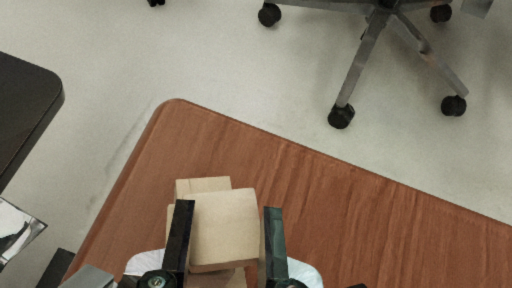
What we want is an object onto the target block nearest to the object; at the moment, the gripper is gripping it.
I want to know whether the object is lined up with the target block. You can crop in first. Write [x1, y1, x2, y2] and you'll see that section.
[140, 118, 310, 288]
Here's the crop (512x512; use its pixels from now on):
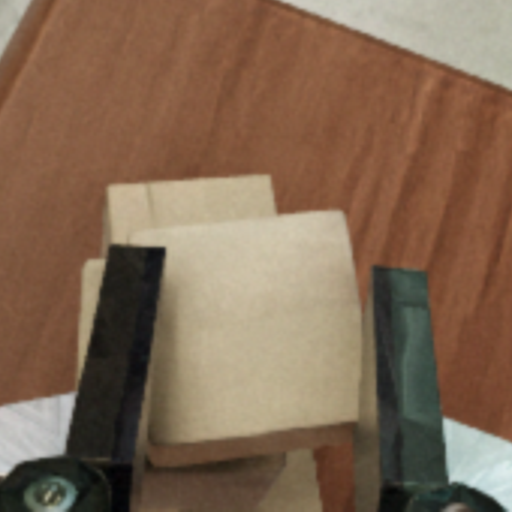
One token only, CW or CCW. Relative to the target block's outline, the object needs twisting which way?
CW
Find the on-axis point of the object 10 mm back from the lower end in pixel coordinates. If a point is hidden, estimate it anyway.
x=248, y=330
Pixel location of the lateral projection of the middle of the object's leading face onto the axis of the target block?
x=186, y=350
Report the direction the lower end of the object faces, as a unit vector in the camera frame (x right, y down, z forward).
[-0.11, 0.46, 0.88]
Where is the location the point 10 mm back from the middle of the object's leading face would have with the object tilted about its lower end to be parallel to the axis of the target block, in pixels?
x=255, y=329
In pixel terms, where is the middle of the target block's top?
x=183, y=360
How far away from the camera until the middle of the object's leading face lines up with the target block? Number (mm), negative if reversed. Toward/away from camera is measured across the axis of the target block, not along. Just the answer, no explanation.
-3
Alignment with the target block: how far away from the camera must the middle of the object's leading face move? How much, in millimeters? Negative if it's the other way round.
-3
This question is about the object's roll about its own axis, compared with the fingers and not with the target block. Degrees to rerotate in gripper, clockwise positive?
+12°
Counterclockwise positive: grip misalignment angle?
+12°
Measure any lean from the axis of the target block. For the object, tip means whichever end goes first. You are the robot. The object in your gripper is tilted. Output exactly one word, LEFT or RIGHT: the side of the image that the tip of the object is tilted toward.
RIGHT
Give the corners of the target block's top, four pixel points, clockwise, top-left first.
x=82, y=255, x=283, y=261, x=289, y=470, x=71, y=471
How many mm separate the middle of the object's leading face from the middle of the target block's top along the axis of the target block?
5 mm
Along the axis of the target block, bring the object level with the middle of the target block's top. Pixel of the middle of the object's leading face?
x=240, y=361
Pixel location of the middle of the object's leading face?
x=245, y=351
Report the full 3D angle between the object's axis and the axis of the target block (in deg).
5
